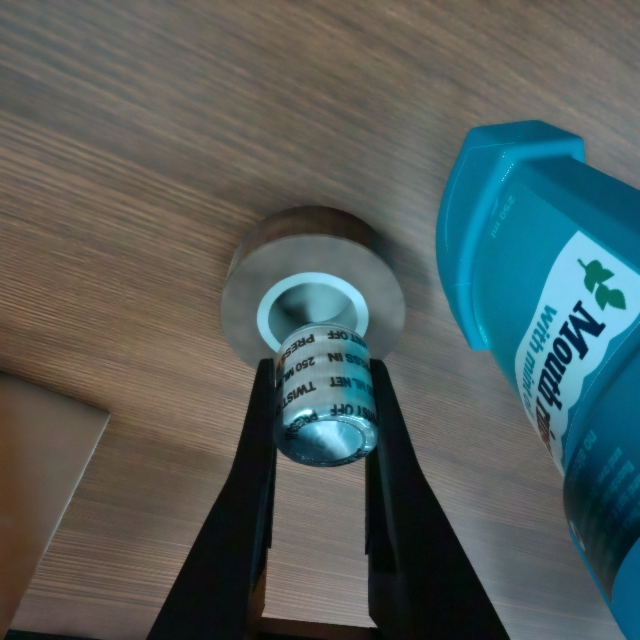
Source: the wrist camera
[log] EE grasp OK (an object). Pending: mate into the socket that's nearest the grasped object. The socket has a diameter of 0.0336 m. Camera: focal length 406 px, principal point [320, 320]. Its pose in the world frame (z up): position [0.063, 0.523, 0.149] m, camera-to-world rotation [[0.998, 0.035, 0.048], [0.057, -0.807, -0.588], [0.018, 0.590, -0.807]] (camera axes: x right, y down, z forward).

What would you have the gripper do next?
Tilt the object's back end 5 degrees nearer to the camera, pivoting on its leading end. Shift the object 3.5 mm to the left and 4.5 mm nearer to the camera. Then guide it straight in.
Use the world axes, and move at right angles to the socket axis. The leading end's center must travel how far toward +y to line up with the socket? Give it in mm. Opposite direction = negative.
4.2
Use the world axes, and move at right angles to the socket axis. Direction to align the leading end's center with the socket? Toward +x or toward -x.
-x
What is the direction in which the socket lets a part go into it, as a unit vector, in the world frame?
[0.00, 0.00, -1.00]
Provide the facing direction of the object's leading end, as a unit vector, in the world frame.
[-0.01, 0.08, -1.00]
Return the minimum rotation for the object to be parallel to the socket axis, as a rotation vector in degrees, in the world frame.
[-5, 0, 0]
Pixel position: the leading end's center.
[323, 352]
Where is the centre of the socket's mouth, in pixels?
[312, 321]
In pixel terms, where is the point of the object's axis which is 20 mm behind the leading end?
[324, 397]
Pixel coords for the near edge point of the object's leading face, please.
[322, 319]
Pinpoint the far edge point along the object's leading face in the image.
[323, 381]
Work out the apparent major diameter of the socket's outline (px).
89
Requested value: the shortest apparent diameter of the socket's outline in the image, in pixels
72
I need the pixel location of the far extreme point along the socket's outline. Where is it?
[314, 355]
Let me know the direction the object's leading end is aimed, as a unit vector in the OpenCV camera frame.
[-0.02, -0.65, 0.76]
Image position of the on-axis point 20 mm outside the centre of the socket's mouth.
[313, 356]
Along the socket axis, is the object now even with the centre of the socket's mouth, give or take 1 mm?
No
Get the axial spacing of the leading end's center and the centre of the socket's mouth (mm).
13.1
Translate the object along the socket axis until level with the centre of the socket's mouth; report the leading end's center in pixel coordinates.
[322, 330]
